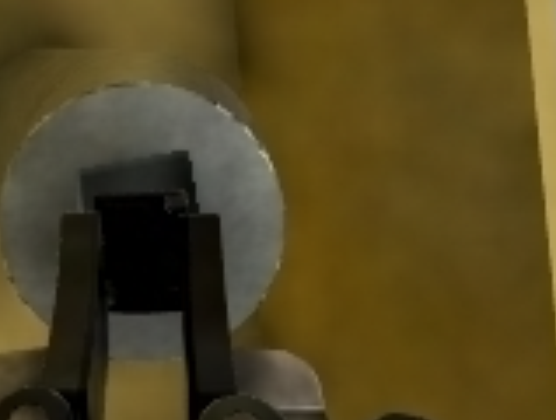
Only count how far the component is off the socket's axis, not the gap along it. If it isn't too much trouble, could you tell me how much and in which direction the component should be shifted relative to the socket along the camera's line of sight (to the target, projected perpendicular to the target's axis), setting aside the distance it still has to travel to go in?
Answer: 1.9 mm toward the camera

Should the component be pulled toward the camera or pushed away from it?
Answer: pulled

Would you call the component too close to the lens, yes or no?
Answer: No

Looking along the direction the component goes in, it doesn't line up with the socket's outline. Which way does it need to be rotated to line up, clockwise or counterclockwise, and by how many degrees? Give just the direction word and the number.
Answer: counterclockwise 9

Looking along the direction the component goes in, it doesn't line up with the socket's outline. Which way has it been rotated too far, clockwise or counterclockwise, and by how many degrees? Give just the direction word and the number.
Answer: clockwise 9

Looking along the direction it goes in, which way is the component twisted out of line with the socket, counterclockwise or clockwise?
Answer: It's twisted 9° clockwise out of line.
